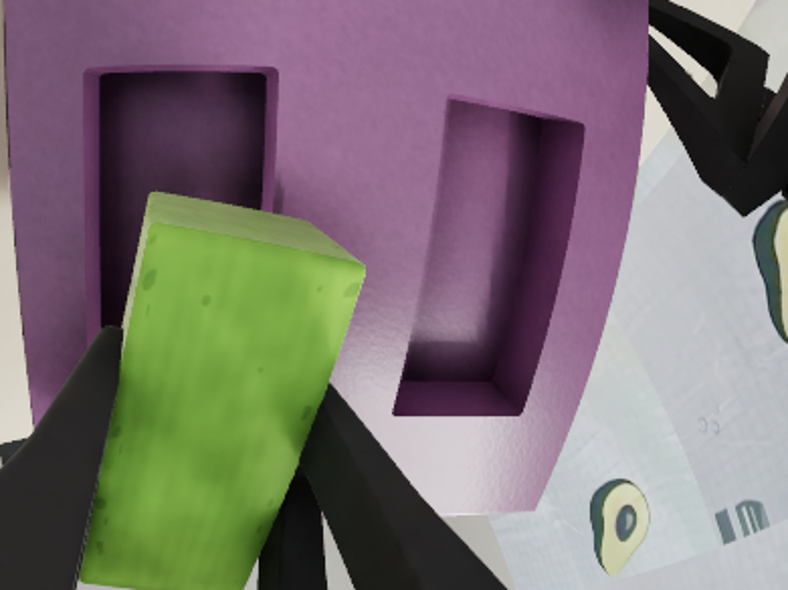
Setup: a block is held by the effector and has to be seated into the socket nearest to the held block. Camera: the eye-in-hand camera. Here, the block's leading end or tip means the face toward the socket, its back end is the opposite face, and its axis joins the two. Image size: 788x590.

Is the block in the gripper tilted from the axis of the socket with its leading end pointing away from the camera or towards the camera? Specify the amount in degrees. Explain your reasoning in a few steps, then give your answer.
Leading end at (190, 366)
20 mm back along its center line: (199, 426)
If it were straight, that would be at (189, 426)
The difference has a component of 0.8 px towards the camera
At about 5.63 px/mm, that's 0.8 / 5.63 = 0.1 mm
Its back end leans asin(0.1 / 20) = 0° that way
Final answer: 0 deg

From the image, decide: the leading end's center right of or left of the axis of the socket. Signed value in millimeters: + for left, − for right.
-4.1

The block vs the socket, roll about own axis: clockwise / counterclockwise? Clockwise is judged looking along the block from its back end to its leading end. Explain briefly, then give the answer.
Across its leading end, its midline runs from (113, 353) to (264, 379)
Matched to the socket, that would run from (112, 366) to (267, 366)
So it's rolled about 10° clockwise
Final answer: clockwise

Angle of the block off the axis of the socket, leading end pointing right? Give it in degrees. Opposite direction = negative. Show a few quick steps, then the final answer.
Leading end at (190, 366)
20 mm back along its center line: (199, 426)
If it were straight, that would be at (189, 426)
The difference has a component of 10.4 px right
At about 6.67 px/mm, that's 10.4 / 6.67 = 1.6 mm
Its back end leans asin(1.6 / 20) = 5° that way, so its leading end points left
Final answer: -5

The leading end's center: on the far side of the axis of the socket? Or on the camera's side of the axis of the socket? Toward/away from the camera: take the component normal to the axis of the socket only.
far side

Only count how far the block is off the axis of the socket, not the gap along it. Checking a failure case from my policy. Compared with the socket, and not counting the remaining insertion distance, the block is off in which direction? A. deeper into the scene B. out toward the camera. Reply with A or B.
A
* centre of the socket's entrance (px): (175, 249)
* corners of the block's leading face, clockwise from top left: (144, 185), (310, 220), (223, 503), (91, 484)
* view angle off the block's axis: 27 deg
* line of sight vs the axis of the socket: 15 deg
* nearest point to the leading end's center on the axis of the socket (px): (173, 260)
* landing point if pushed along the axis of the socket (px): (191, 349)
